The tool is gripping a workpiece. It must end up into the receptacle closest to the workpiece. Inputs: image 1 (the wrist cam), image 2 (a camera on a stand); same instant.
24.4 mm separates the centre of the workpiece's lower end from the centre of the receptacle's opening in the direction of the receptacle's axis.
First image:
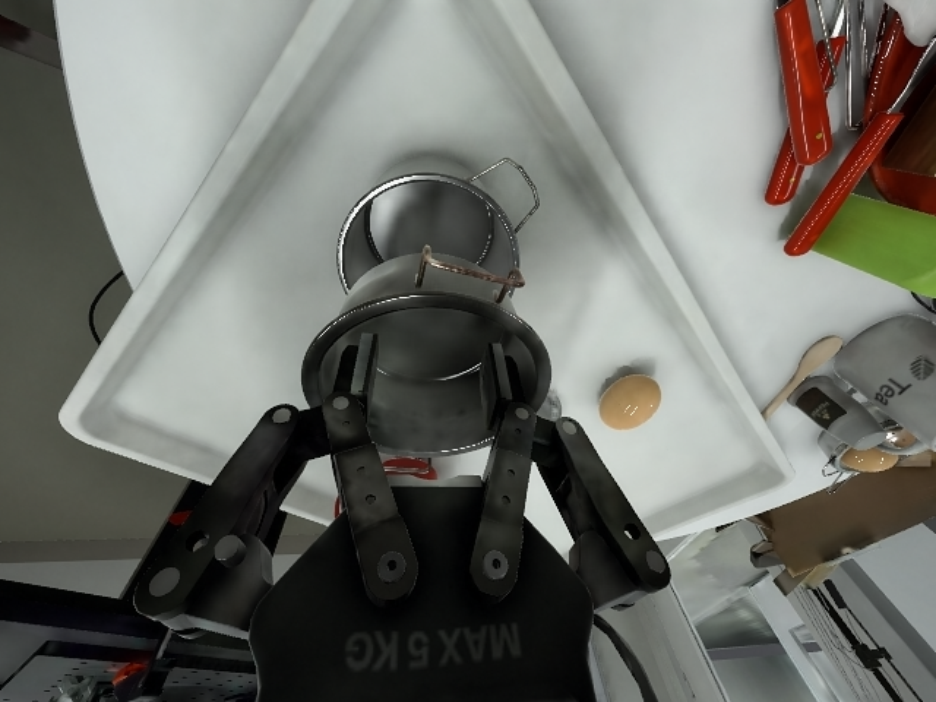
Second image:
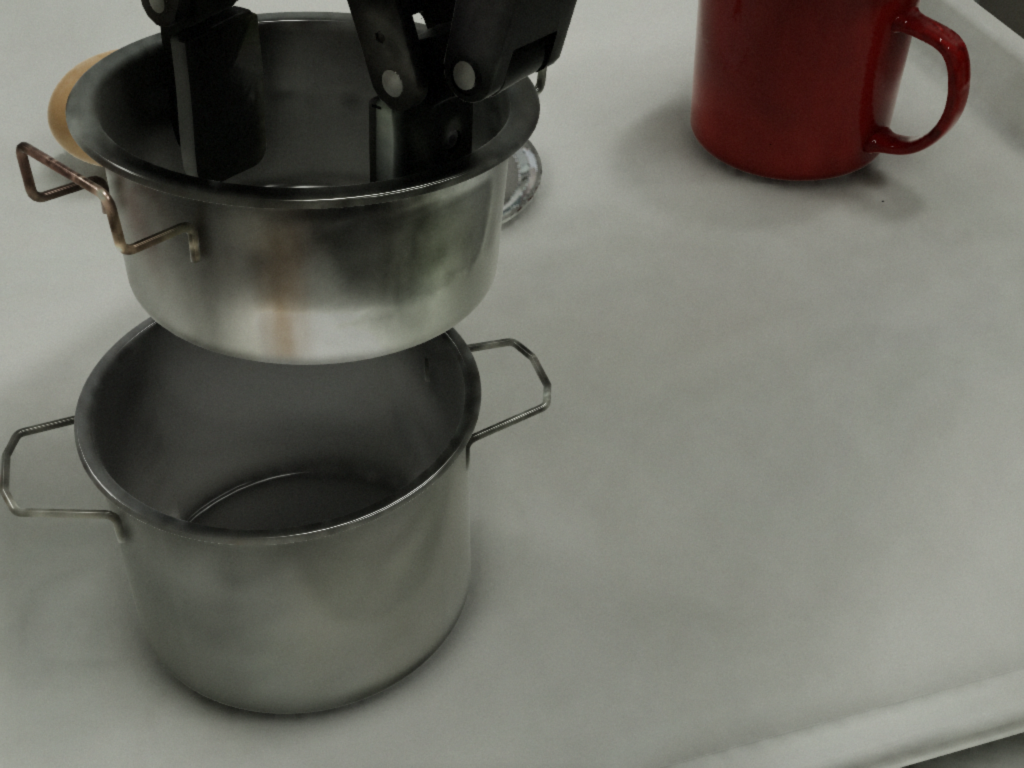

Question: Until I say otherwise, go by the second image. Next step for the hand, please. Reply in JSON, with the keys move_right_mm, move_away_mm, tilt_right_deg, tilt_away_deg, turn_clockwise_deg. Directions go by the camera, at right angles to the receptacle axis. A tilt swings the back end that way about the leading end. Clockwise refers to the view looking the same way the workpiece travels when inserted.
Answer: {"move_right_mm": -12.0, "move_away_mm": -13.6, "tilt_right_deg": -3, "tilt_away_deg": -5, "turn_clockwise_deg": 0}
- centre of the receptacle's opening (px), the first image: (431, 272)
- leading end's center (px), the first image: (430, 326)
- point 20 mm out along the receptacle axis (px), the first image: (431, 290)
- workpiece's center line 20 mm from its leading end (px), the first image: (430, 353)
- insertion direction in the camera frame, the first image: [-0.08, -0.61, 0.79]
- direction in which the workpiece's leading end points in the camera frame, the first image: [-0.08, -0.69, 0.72]
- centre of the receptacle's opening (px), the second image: (280, 392)
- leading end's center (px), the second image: (315, 271)
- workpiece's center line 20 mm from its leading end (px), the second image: (312, 195)
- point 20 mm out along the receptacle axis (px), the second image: (270, 326)
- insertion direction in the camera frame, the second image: [0.00, 0.76, 0.65]
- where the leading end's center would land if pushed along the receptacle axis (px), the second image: (325, 351)
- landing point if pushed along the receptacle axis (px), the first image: (430, 302)
